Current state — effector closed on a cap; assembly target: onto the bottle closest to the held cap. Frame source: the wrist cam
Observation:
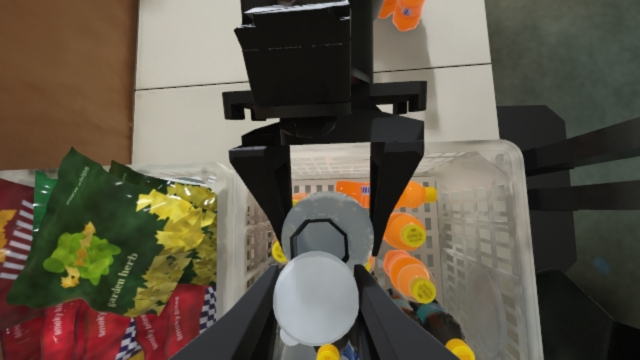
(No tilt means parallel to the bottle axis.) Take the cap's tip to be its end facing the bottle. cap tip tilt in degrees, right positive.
-5

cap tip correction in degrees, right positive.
5

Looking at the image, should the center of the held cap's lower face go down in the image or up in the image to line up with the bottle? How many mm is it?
up, 15 mm

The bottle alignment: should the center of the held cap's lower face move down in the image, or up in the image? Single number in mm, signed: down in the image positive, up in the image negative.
-15
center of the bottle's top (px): [318, 248]
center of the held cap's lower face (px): [316, 290]
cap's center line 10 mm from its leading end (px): [316, 299]
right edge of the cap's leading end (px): [355, 290]
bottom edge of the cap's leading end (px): [316, 331]
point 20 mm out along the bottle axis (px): [313, 257]
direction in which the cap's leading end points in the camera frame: [-0.01, 0.09, 1.00]

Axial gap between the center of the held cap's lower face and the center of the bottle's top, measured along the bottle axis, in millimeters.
Can't tell exactly when looking along the axis: roughly 0 to 6 mm. A look from the side would settle it.
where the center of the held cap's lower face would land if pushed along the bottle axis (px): [317, 287]
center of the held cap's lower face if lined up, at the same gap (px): [317, 249]
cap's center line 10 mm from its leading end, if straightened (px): [313, 299]
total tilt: 5°
